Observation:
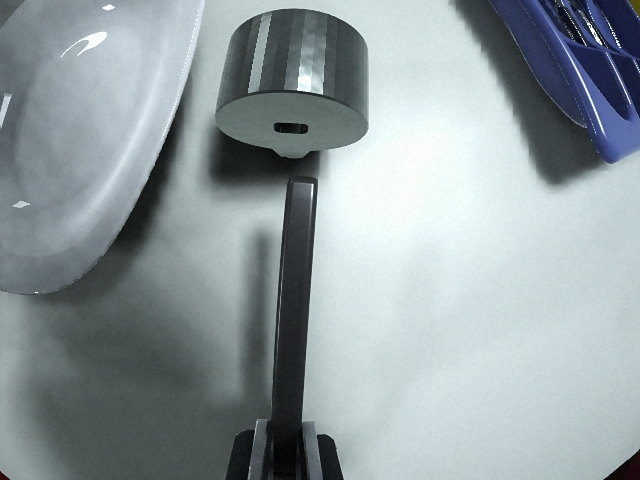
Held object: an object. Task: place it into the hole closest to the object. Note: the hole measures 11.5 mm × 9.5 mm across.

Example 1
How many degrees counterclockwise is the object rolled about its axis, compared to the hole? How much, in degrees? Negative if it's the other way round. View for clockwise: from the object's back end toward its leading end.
+1.0

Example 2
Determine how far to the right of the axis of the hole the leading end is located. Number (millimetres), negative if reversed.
+5.0

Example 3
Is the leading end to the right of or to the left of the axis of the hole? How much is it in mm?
5.0 mm right

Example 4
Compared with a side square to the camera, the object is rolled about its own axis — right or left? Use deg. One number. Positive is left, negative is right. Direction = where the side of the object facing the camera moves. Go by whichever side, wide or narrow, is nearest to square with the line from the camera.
+0.2

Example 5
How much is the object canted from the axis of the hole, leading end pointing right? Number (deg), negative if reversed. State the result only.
+1.4

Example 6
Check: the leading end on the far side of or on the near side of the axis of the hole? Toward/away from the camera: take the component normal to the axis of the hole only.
near side

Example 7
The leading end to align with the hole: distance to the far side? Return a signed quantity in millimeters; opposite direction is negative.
+8.1

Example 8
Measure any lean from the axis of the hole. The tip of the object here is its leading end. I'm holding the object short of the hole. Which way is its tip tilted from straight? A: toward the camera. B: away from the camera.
A

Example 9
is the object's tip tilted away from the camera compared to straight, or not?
no

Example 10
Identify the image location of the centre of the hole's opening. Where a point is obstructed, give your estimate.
[290, 128]

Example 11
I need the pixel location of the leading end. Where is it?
[303, 176]

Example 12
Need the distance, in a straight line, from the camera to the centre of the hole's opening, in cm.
9.9 cm

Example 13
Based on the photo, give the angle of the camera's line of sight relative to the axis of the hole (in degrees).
68.3

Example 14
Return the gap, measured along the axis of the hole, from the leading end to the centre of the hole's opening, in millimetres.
18.1

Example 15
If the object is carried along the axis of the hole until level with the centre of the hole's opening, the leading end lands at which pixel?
[307, 120]
